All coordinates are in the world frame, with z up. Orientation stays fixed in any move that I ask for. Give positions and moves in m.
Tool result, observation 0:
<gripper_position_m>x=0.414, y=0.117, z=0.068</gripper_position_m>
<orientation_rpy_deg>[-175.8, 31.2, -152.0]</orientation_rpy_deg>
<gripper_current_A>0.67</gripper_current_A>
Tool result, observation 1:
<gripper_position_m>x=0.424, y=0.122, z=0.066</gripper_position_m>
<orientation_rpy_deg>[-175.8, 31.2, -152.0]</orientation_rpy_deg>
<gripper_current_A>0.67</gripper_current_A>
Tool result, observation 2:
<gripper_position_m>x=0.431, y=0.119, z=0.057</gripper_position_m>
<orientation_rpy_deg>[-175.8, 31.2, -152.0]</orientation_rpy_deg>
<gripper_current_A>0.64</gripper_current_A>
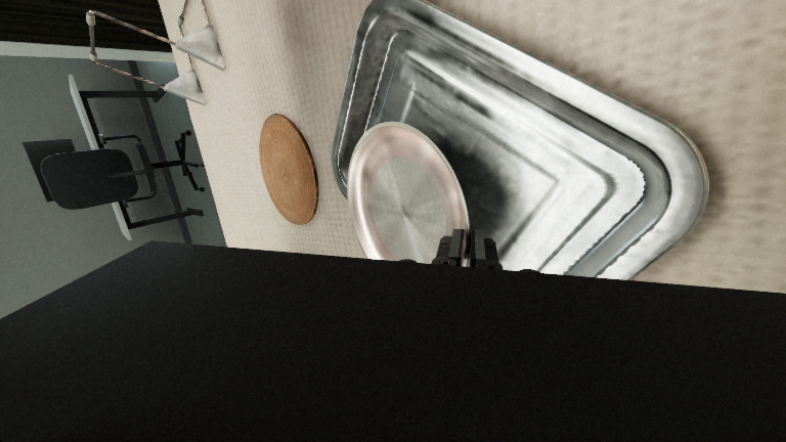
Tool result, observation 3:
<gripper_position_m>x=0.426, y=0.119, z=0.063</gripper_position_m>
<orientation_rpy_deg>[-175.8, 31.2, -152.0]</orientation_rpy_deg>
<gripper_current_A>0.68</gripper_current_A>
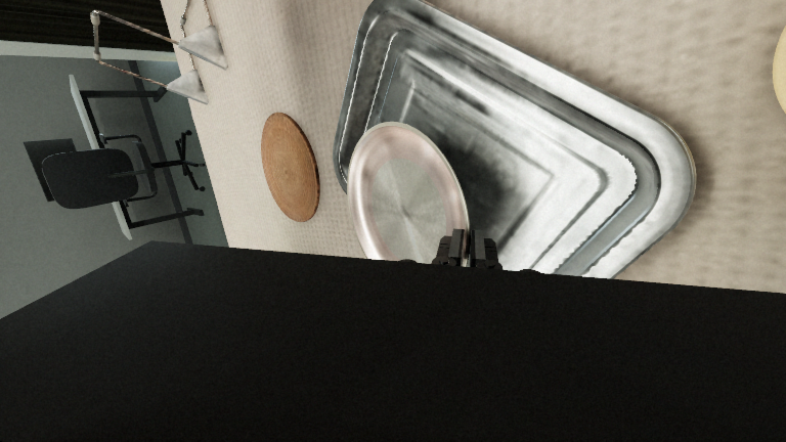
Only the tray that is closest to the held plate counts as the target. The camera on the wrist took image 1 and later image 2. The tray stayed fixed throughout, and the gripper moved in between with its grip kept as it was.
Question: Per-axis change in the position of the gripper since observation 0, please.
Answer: x=0.012, y=0.002, z=-0.005
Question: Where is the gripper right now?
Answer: x=0.426, y=0.119, z=0.063
